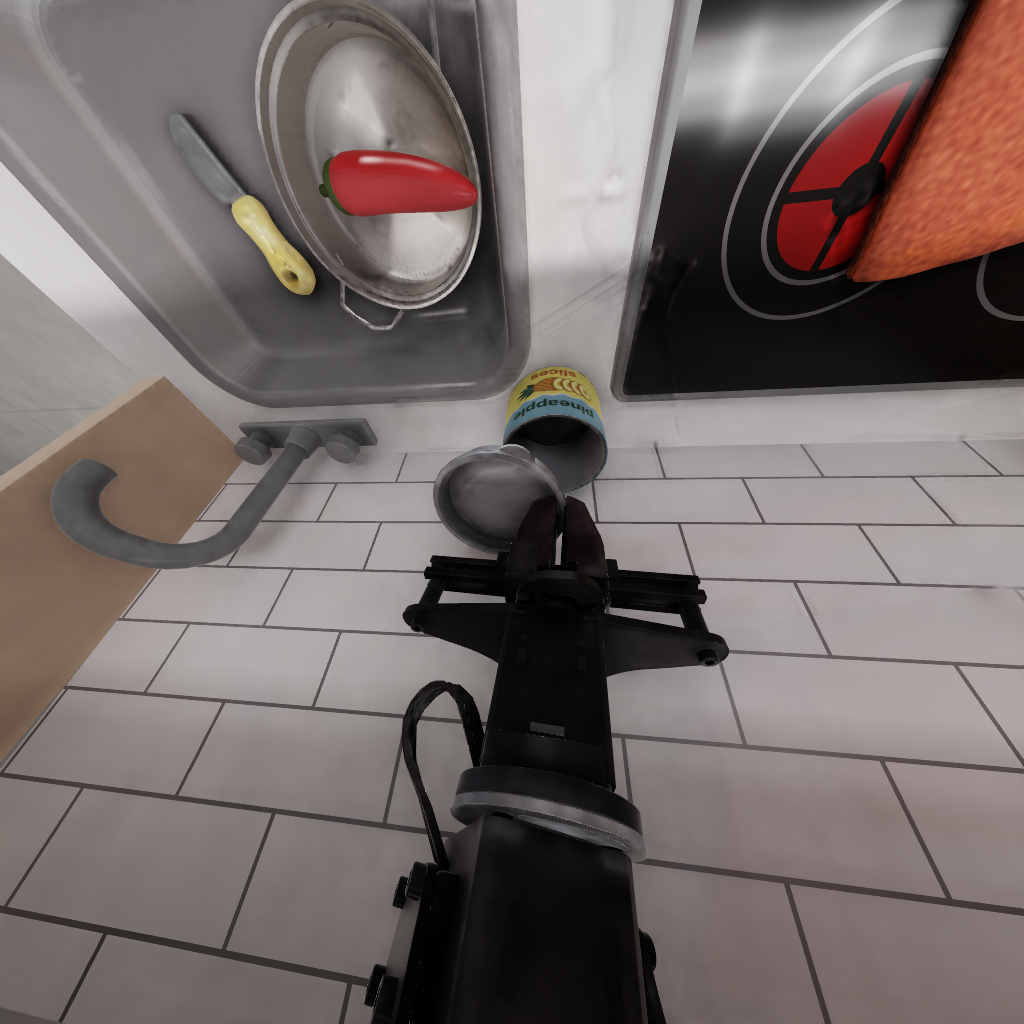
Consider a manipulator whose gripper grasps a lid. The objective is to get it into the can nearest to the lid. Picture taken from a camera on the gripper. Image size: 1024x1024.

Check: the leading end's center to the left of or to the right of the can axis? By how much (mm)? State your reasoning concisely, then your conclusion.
Leading end at (502, 496), can at (552, 459)
Gap along the axis ≈ 39.7 mm
Pushed straight in, it lands at (509, 444)
Its miss has a component of 44.3 px left
Scale that way ≈ 1.68 px/mm
Offset = 44.3 / 1.68 = 26.4 mm
Answer: Left, 26.4 mm
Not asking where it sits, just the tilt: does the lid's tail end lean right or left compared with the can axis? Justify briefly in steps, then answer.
Leading end at (502, 496)
10 mm back along its center line: (498, 509)
If it were straight, that would be at (500, 512)
The difference has a component of 2.0 px left
At about 2.05 px/mm, that's 2.0 / 2.05 = 1.0 mm
Its tail end leans asin(1.0 / 10) = 6° that way, so its leading end points right
Answer: Left
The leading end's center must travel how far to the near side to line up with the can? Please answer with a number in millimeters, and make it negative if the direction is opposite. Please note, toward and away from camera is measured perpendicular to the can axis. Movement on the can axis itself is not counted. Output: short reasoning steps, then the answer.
Leading end at (502, 496), can at (552, 459)
Gap along the axis ≈ 39.7 mm
Pushed straight in, it lands at (509, 444)
Its miss has a component of 12.5 px to the near side
Scale that way ≈ 1.28 px/mm
Offset = 12.5 / 1.28 = 9.8 mm
Answer: -9.8
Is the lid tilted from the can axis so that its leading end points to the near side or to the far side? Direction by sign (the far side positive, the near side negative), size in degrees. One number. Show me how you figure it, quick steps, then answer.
Leading end at (502, 496)
10 mm back along its center line: (498, 509)
If it were straight, that would be at (500, 512)
The difference has a component of 2.3 px to the near side
At about 1.25 px/mm, that's 2.3 / 1.25 = 1.8 mm
Its tail end leans asin(1.8 / 10) = 10° that way, so its leading end points to the far side
Answer: 10
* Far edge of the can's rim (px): (548, 492)
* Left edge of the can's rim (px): (502, 456)
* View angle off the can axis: 43 degrees
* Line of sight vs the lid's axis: 41 degrees
